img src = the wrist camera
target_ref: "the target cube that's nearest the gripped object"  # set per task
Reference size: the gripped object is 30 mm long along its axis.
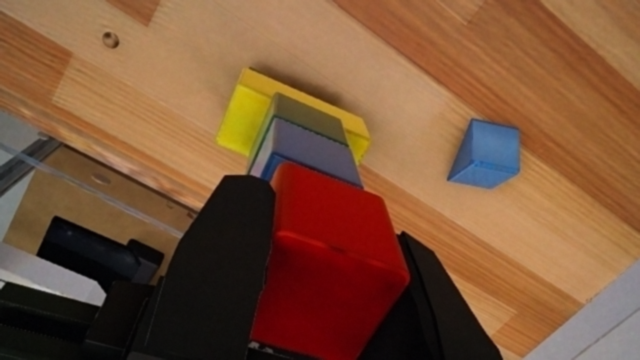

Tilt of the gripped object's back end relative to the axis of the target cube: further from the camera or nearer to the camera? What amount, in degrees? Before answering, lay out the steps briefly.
Leading end at x=312, y=223
20 mm back along its center line: x=316, y=273
If it were straight, that would be at x=316, y=272
The difference has a component of 1.4 px further from the camera
At about 3.62 px/mm, that's 1.4 / 3.62 = 0.4 mm
Its back end leans asin(0.4 / 20) = 1° that way, so its leading end points nearer to the camera
=> Further, 1 degree
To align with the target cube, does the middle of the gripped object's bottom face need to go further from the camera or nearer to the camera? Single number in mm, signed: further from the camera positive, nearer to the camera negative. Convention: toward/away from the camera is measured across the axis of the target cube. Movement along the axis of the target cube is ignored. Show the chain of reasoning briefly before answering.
Leading end at x=312, y=223, target cube at x=299, y=211
Gap along the axis ≈ 12.7 mm
Pushed straight on, it lands at x=311, y=199
Its miss has a component of 11.2 px nearer to the camera
Scale that way ≈ 3.01 px/mm
Offset = 11.2 / 3.01 = 3.7 mm
=> 3.7
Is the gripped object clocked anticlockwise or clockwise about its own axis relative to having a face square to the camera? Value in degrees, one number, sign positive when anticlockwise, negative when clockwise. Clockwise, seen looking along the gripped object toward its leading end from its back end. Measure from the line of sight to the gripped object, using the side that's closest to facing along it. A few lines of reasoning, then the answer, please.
Across its leading end, its midline runs from x=259, y=204 to x=363, y=241
Square to the camera, that would run from x=256, y=227 to x=369, y=219
So it's rolled about 27° clockwise
=> -27
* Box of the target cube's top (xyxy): [234, 150, 366, 264]
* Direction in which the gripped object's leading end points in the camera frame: [-0.05, -0.47, 0.88]
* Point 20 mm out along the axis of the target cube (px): x=300, y=252
